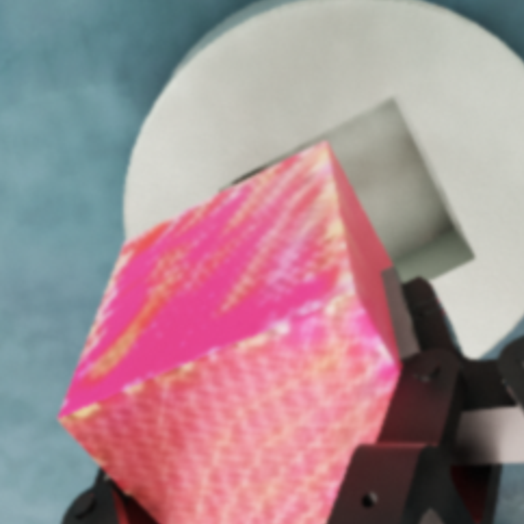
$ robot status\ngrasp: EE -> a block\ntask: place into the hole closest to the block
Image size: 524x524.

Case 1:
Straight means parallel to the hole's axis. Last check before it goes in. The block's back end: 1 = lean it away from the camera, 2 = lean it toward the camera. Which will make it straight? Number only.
2

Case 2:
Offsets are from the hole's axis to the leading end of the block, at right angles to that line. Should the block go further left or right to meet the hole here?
right

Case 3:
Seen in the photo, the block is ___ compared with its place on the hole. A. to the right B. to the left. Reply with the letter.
B

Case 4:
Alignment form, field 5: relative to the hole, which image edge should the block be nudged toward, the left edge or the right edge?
Right edge

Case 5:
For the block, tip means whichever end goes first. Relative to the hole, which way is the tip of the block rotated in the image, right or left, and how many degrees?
Right, 2 degrees

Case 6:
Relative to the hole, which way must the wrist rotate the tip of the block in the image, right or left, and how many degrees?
Left, 2 degrees

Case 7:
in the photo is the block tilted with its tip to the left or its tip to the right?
right
